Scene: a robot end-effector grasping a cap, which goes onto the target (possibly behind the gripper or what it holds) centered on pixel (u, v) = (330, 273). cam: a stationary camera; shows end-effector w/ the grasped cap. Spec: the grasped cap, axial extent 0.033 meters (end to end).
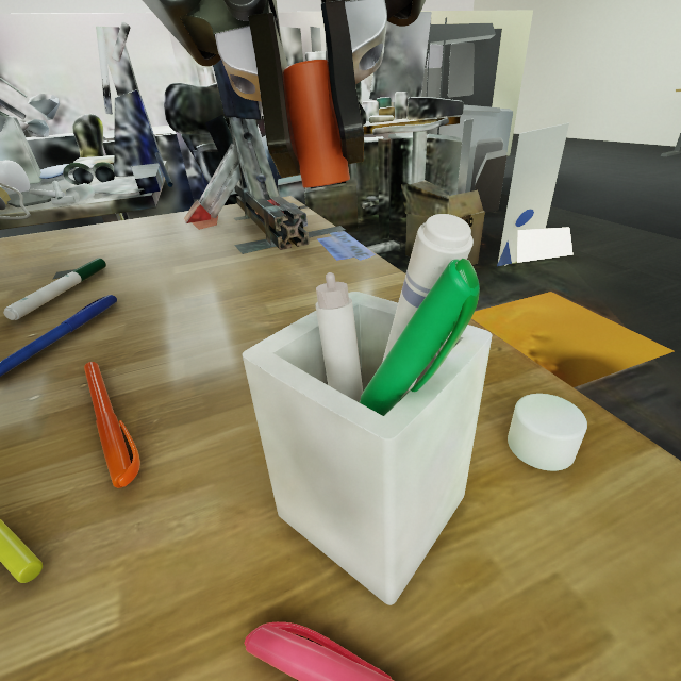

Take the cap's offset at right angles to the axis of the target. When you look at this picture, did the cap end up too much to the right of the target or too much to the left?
right

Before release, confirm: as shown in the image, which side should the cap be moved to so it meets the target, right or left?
Left

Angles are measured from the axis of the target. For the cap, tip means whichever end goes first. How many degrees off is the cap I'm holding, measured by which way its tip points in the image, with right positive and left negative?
5.3°

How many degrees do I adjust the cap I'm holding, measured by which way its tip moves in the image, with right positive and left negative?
-5.3°

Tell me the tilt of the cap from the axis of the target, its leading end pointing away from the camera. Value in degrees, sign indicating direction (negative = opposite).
-7.2

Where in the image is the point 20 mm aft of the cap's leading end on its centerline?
(315, 115)

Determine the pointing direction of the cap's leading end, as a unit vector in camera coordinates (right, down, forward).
[0.16, 0.89, 0.43]

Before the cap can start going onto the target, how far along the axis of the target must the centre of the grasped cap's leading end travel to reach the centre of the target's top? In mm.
31 mm

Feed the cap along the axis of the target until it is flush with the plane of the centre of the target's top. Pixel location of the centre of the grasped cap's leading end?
(333, 271)

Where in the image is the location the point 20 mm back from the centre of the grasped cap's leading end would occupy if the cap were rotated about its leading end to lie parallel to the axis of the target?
(321, 114)
